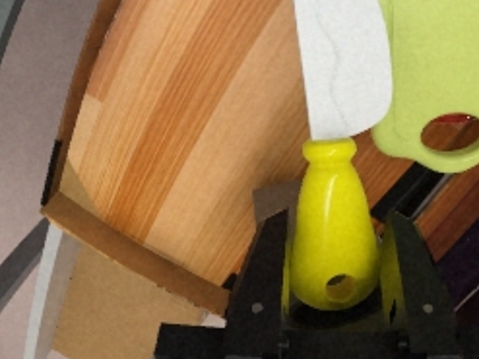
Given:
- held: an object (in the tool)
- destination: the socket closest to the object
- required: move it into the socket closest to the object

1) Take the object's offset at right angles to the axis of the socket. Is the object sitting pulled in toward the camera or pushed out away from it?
Pulled in toward the camera, 2 mm.
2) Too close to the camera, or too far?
Too close.
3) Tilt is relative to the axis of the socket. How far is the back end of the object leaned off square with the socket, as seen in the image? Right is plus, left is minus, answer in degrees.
6.5°
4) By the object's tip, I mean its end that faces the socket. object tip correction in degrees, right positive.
6.5
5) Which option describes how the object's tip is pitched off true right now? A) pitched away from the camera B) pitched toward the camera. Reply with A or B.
B
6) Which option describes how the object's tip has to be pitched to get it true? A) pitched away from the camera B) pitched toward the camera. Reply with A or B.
A
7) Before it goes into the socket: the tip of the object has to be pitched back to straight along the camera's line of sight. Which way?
Away from the lens
